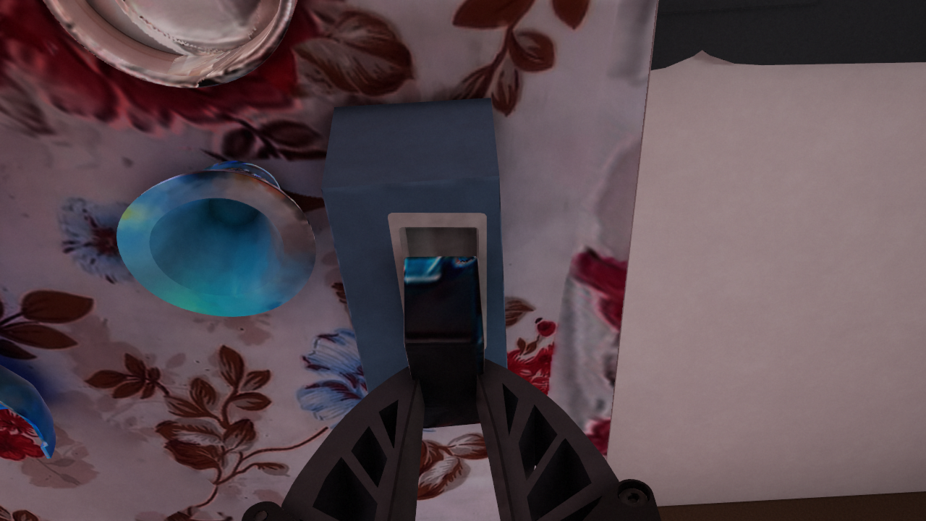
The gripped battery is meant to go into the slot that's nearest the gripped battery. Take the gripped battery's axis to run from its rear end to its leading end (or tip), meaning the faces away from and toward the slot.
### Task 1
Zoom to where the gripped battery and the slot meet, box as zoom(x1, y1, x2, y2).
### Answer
zoom(370, 120, 650, 400)
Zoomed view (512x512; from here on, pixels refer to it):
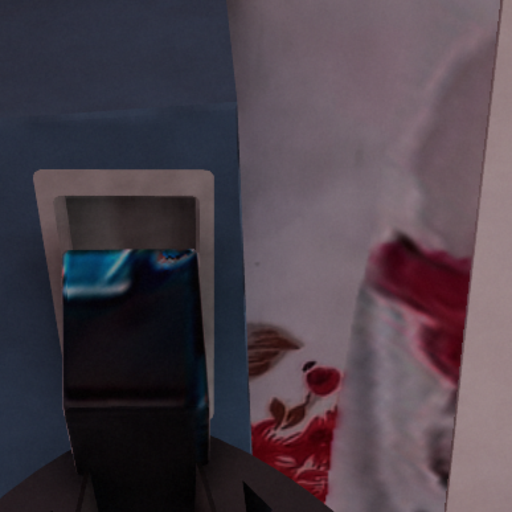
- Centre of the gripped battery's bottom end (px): [140, 334]
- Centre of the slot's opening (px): [138, 306]
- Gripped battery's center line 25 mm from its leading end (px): [147, 483]
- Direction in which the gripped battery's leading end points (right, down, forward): [-0.05, -0.78, 0.62]
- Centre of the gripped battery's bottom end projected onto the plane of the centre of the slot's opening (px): [139, 298]
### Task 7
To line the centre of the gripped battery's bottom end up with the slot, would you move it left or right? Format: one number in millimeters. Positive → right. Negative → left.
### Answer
-0.3
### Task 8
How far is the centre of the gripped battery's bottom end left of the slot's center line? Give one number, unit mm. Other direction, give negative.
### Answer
-0.3
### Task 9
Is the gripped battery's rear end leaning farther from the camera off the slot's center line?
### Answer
Yes
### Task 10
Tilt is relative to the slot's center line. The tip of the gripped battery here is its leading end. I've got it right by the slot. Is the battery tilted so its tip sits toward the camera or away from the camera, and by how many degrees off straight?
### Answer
Tip toward the camera, 9°
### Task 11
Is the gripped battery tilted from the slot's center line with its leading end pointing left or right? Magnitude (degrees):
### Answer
Left, 1°
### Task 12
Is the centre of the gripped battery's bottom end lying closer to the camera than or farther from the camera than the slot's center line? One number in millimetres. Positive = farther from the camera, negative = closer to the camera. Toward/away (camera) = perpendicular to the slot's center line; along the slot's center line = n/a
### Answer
-1.7
